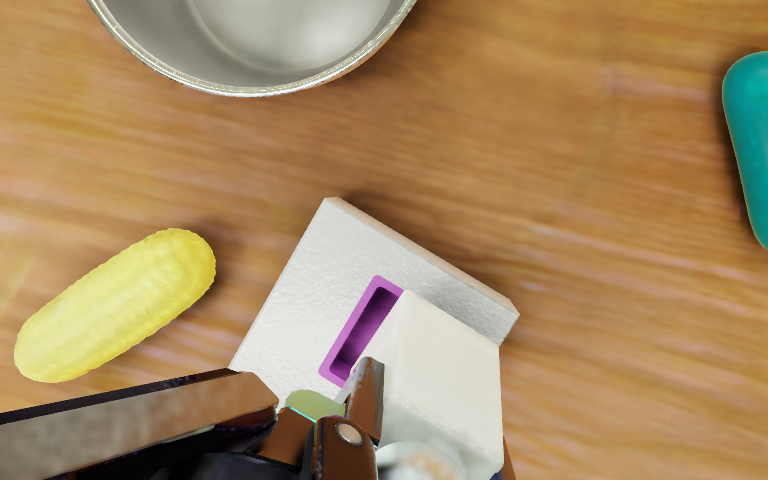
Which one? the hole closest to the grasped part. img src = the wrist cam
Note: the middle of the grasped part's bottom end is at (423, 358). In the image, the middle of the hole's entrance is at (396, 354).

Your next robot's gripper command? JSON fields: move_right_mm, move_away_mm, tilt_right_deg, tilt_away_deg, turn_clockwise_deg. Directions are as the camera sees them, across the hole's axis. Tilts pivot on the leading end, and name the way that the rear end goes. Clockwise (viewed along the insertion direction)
{"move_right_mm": -8.9, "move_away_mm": 5.3, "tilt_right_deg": 0, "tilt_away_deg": -9, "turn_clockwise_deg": -2}
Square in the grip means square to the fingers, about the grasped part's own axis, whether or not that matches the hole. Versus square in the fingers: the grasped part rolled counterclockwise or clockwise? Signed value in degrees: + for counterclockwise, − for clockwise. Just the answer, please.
-1
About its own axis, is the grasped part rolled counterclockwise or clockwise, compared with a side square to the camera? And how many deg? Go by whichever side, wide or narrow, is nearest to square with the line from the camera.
clockwise, 28°
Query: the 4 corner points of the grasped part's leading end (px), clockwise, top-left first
(406, 286), (500, 345), (439, 426), (349, 371)
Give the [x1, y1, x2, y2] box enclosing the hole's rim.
[327, 284, 468, 423]
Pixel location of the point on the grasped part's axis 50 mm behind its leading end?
(414, 457)
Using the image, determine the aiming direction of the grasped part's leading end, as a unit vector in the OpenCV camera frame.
[0.11, -0.24, 0.96]
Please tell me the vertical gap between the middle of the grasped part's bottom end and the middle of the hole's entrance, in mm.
16 mm
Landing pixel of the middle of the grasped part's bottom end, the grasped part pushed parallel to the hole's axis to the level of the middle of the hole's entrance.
(424, 344)
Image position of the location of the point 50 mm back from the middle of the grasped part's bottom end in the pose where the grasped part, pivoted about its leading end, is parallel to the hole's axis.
(418, 426)
